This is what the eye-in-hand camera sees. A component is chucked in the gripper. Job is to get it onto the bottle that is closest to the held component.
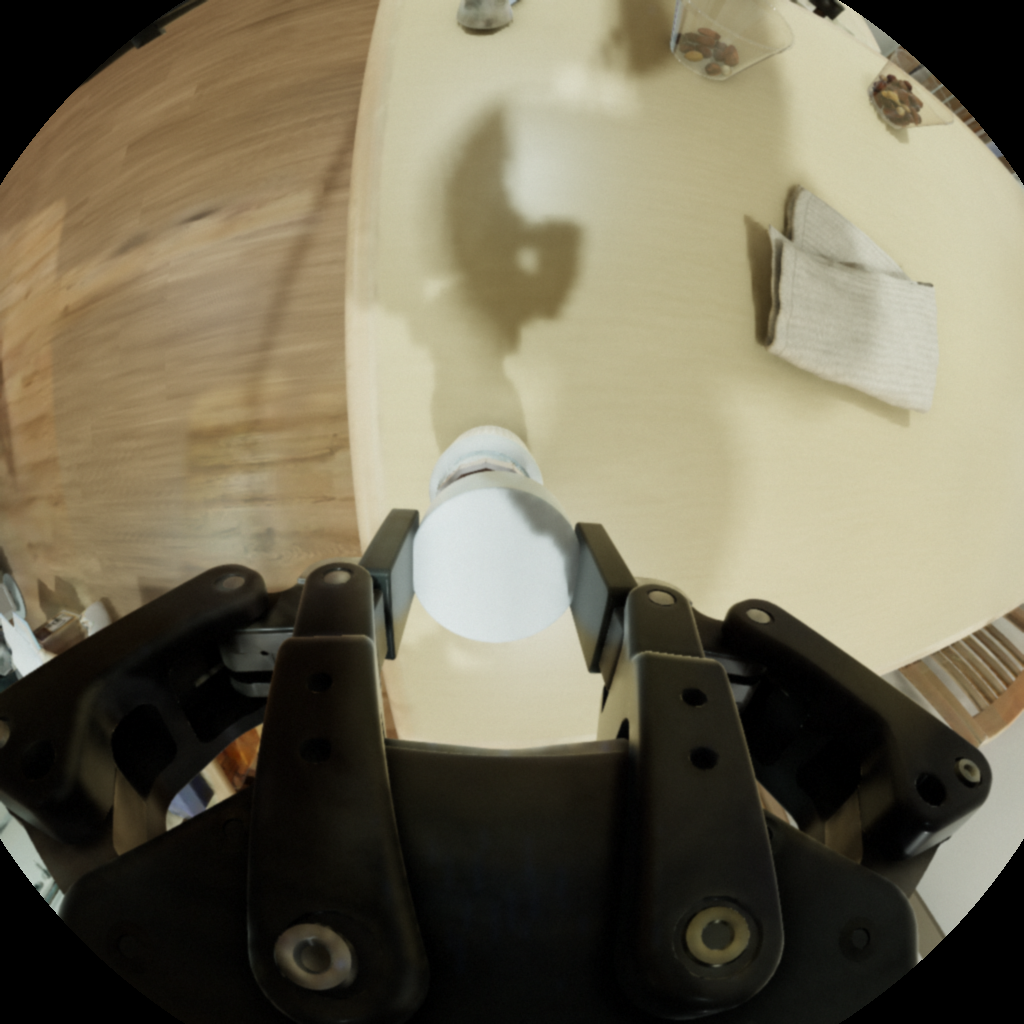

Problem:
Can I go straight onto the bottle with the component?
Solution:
Not yet. Tilt the component's rear end 3° nearer to the camera, pivoting on its leading end. Move the component 3.2 mm to the left. Then slide it straight on.
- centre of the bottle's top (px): (486, 515)
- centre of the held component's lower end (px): (495, 546)
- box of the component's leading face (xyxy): [419, 470, 572, 612]
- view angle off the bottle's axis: 16°
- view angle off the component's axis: 23°
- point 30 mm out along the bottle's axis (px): (484, 544)
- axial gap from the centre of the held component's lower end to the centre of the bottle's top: 30.7 mm
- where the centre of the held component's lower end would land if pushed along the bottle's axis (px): (495, 515)
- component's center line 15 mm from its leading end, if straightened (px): (496, 567)
